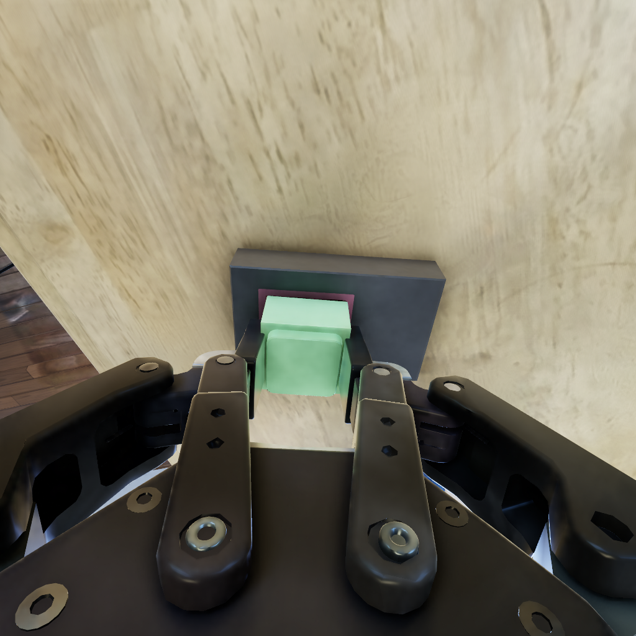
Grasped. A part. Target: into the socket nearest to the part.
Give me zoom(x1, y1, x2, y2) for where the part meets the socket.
zoom(230, 240, 400, 410)
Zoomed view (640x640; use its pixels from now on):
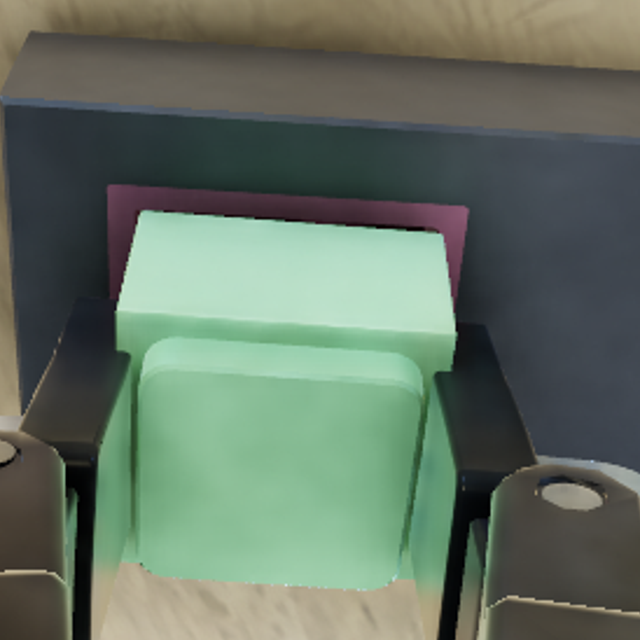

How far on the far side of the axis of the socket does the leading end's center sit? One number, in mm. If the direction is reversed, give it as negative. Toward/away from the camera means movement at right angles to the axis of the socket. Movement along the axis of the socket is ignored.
-1.7

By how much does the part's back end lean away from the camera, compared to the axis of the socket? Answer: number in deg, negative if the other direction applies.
-1

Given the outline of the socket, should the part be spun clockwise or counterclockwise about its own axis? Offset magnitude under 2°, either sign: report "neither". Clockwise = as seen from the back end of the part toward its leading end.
neither
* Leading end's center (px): (282, 345)
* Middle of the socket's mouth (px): (280, 342)
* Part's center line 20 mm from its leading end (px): (276, 461)
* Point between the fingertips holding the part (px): (278, 399)
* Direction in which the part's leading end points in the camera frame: [0.00, -0.54, 0.84]
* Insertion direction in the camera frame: [0.01, -0.55, 0.84]
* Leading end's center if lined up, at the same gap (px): (279, 357)
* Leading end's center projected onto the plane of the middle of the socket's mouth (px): (283, 330)
